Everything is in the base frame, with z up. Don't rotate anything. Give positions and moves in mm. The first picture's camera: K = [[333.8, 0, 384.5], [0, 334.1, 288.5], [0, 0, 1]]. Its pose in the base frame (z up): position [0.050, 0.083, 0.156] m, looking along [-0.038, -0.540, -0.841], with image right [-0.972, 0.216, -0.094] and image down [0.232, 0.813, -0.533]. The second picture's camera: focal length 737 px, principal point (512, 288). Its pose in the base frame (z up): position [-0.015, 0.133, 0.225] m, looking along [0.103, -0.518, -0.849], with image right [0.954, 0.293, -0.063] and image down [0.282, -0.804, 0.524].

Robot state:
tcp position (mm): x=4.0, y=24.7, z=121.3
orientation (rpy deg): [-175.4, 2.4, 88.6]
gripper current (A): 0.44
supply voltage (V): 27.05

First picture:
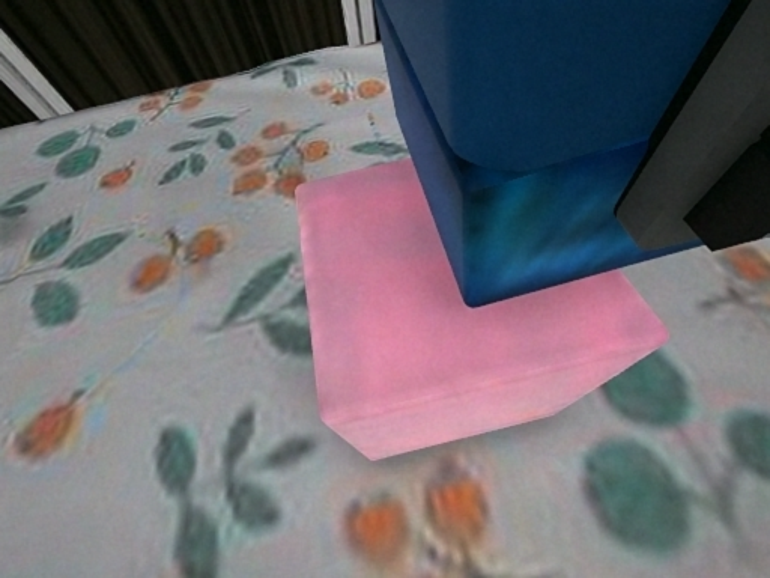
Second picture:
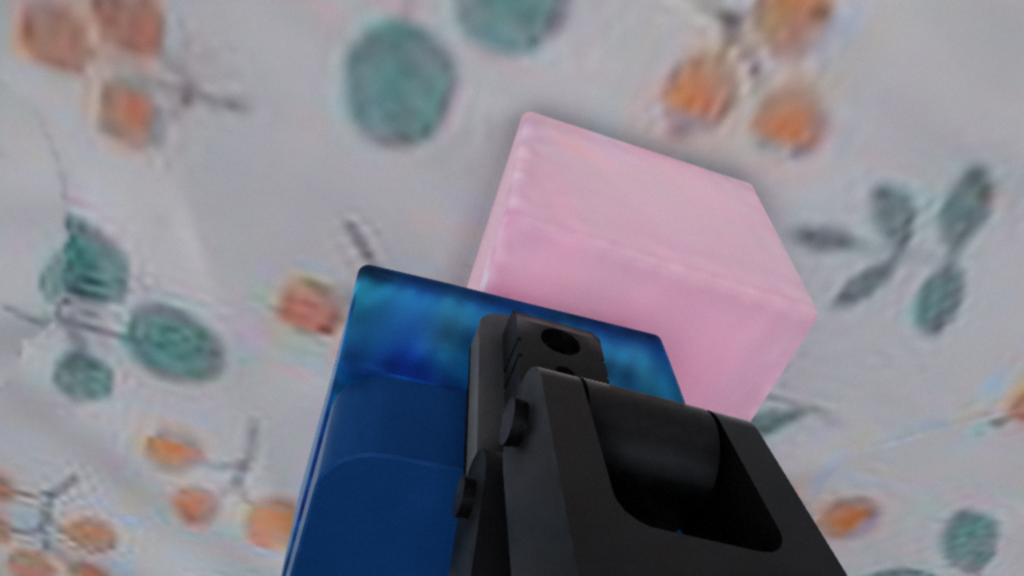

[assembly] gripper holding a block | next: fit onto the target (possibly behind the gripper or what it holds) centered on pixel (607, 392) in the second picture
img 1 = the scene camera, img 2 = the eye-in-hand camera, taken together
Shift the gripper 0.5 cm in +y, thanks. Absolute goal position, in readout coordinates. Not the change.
x=4.0, y=29.7, z=121.3

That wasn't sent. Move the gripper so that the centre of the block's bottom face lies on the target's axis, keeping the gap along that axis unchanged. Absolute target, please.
x=33.0, y=32.9, z=121.3
